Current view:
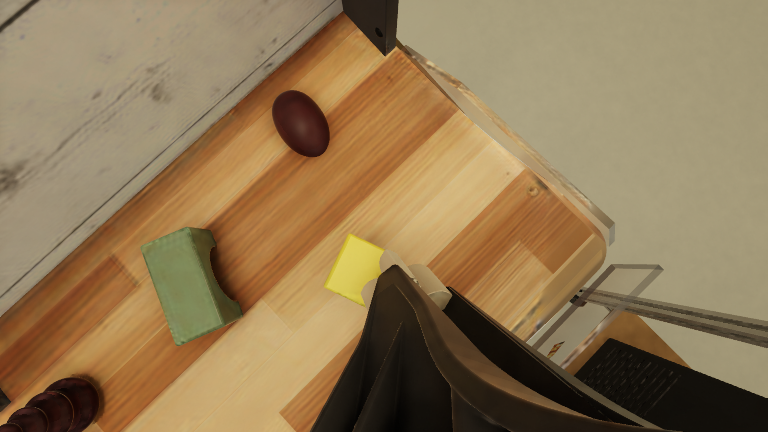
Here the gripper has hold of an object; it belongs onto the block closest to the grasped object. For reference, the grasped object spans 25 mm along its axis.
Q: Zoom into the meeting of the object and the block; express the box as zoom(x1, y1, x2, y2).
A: zoom(290, 190, 500, 400)
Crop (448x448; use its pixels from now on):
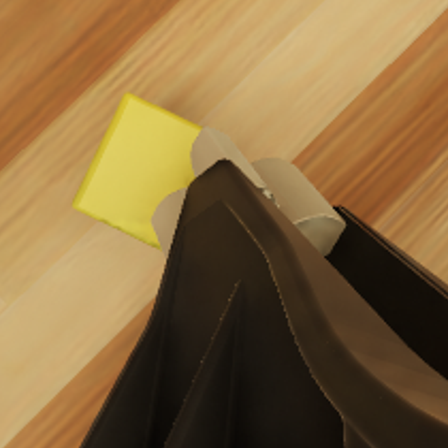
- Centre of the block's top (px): (153,175)
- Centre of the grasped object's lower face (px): (224,193)
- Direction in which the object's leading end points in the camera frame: [-0.27, -0.30, 0.92]
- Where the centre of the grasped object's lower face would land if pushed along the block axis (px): (222,188)
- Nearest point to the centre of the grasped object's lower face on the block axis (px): (149,179)

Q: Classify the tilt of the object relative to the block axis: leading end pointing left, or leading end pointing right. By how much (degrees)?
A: Hard to tell from this view: probably between 39 degrees left and 15 degrees right. A closer look or another angle would help.

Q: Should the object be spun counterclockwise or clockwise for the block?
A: Counterclockwise

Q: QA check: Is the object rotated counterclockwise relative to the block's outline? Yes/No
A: No

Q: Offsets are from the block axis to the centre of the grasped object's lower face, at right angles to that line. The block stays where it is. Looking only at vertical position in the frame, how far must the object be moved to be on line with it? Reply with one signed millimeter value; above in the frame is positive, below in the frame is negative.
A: +3.0 mm

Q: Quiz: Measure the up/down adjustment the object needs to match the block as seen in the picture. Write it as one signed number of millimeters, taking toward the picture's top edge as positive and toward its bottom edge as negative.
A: +3.0 mm

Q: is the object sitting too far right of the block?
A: yes

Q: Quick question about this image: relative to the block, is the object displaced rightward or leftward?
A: It's displaced rightward.

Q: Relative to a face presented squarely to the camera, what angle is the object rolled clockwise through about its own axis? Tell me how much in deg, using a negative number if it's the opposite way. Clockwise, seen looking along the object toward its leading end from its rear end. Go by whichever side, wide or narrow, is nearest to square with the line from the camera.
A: -31

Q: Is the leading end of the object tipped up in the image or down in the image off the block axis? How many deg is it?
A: Hard to tell from this view: probably between 37 degrees up and 17 degrees down. A closer look or another angle would help.
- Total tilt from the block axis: 28 degrees
